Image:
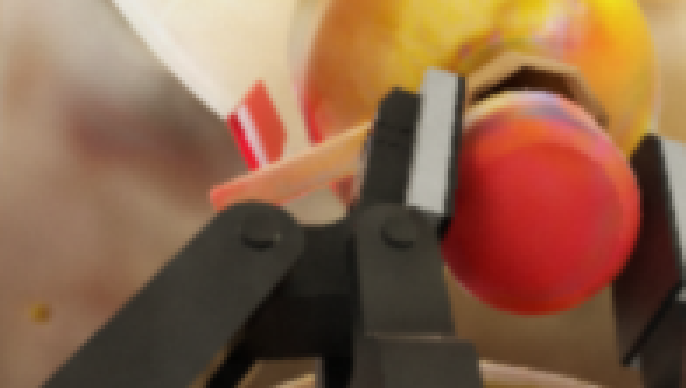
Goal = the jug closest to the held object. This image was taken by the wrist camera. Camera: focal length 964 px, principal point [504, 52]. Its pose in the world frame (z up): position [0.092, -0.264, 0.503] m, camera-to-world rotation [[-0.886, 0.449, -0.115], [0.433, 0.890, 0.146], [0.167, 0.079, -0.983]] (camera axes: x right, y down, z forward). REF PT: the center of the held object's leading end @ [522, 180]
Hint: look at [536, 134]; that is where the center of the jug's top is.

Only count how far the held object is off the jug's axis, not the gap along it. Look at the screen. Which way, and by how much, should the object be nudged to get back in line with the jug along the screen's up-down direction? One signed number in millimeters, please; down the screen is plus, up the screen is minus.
-7.8 mm

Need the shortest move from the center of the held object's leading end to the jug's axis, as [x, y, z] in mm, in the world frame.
[-6.7, -5.5, 0.0]

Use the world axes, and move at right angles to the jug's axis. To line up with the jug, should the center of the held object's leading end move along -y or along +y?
-y

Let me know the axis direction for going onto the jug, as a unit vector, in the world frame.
[0.00, 0.00, -1.00]

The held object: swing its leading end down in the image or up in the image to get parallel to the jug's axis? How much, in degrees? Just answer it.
Down, 7°

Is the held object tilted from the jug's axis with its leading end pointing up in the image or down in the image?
Up

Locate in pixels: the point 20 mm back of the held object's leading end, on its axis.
[540, 219]

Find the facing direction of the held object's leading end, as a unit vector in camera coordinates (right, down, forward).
[-0.13, -0.20, 0.97]

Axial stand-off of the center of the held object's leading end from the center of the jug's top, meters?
Can't tell exactly from nearly end-on: about 0.0000 to 0.0110 m. A look from the side would help.

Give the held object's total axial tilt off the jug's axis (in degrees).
7°
